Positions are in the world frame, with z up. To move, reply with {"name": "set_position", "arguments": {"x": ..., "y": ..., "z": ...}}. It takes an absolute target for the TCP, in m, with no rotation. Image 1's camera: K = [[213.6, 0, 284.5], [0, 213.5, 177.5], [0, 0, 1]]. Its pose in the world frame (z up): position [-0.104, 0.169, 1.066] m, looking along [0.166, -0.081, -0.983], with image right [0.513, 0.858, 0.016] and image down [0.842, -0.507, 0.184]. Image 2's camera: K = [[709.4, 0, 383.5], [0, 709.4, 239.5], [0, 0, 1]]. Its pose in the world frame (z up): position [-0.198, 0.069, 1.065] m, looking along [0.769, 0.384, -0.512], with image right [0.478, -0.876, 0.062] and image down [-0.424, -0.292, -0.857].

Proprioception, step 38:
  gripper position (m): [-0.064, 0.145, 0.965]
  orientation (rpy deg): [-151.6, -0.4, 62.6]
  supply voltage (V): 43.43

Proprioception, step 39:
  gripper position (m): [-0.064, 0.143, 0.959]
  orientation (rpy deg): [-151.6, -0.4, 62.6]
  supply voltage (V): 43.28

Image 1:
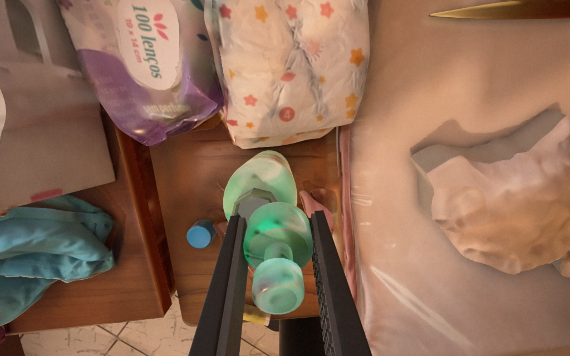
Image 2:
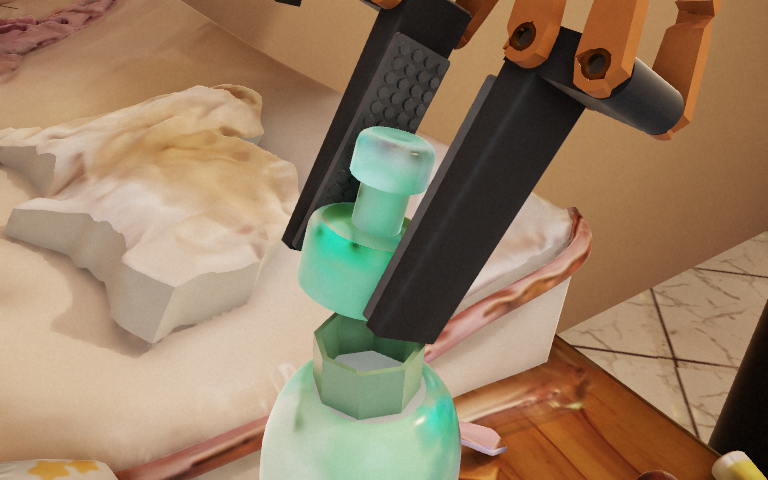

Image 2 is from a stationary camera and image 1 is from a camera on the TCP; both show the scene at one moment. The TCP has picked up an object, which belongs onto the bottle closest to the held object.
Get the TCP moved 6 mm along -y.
{"name": "set_position", "arguments": {"x": -0.064, "y": 0.137, "z": 0.959}}
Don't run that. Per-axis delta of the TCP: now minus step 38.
[0.000, -0.002, -0.006]
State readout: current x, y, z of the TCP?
[-0.064, 0.143, 0.959]
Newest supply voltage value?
43.28 V
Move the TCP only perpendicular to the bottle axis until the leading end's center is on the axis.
{"name": "set_position", "arguments": {"x": -0.074, "y": 0.134, "z": 0.959}}
